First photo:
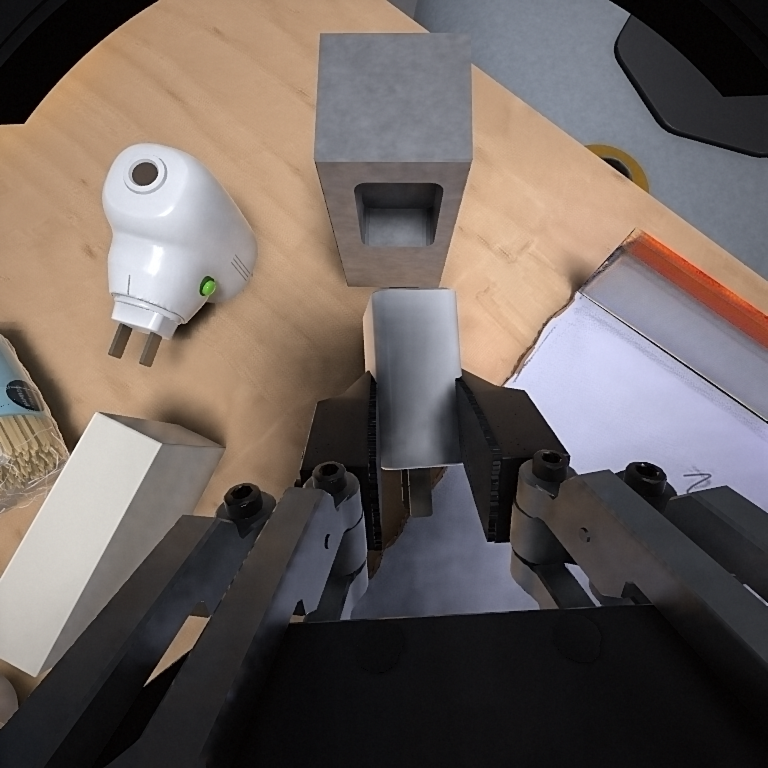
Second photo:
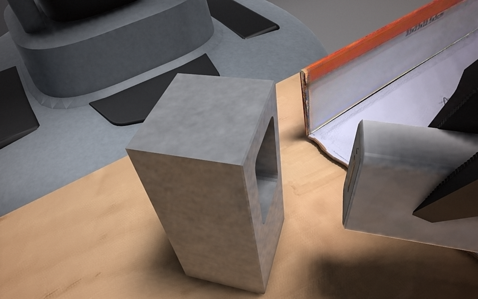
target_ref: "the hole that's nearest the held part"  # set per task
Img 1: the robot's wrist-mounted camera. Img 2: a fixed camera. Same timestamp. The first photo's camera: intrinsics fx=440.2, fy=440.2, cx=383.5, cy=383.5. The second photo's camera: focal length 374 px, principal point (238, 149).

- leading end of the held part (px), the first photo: (404, 303)
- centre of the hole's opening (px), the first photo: (398, 218)
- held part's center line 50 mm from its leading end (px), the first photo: (414, 470)
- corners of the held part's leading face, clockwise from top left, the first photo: (372, 286), (459, 285), (429, 316), (361, 318)
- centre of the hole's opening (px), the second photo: (268, 172)
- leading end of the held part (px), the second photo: (350, 174)
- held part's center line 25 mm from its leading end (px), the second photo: (426, 186)
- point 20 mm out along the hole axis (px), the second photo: (322, 180)
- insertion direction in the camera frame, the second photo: [-0.95, -0.13, 0.29]
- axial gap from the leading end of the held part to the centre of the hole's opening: 29 mm
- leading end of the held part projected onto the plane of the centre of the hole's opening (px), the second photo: (269, 163)
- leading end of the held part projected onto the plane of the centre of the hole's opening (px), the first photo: (405, 214)
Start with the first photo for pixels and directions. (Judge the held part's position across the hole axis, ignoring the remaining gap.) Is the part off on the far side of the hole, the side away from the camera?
No
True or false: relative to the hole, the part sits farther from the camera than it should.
False
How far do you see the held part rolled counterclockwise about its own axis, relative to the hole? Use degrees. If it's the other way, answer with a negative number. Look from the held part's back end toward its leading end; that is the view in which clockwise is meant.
-8
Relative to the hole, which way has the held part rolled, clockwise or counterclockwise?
clockwise
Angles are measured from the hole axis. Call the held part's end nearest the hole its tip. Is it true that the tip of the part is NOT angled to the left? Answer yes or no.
no
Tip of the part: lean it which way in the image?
Right
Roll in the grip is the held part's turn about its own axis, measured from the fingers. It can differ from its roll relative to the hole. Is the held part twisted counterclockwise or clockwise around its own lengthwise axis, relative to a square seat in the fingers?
clockwise
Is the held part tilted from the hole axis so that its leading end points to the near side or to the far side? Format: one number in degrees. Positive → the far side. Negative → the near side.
-5
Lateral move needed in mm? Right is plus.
-2 mm
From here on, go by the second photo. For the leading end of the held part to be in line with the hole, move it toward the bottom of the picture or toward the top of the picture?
down
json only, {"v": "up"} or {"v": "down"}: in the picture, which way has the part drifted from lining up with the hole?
{"v": "up"}
